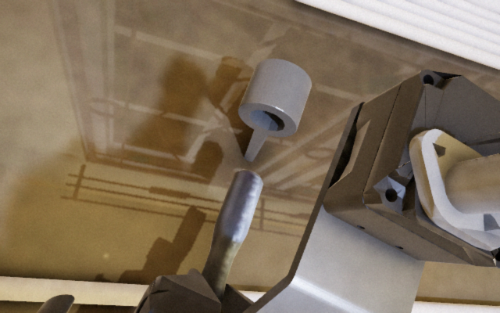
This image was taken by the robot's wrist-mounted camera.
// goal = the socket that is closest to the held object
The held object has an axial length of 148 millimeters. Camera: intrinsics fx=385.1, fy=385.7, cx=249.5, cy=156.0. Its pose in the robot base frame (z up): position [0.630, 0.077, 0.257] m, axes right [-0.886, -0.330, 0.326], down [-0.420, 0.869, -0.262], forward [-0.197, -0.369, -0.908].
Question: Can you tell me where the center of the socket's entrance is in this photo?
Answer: (266, 120)
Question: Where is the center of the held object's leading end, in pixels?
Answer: (249, 176)
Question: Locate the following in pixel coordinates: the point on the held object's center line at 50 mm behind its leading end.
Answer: (219, 264)
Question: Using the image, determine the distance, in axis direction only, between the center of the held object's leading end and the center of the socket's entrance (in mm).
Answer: 33.4 mm
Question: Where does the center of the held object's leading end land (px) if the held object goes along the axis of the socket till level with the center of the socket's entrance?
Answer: (268, 124)
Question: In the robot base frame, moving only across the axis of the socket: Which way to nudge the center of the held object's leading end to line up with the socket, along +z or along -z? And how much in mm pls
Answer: +z, 2.6 mm
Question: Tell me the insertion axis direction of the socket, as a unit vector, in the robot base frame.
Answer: [0.00, -1.00, 0.00]
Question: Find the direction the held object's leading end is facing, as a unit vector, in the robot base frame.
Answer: [-0.02, -0.98, -0.21]
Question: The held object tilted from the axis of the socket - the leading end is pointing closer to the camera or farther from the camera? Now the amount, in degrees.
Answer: Farther, 11.9°
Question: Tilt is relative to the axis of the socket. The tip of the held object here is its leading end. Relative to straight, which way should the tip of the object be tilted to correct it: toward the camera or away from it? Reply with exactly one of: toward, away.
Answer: toward
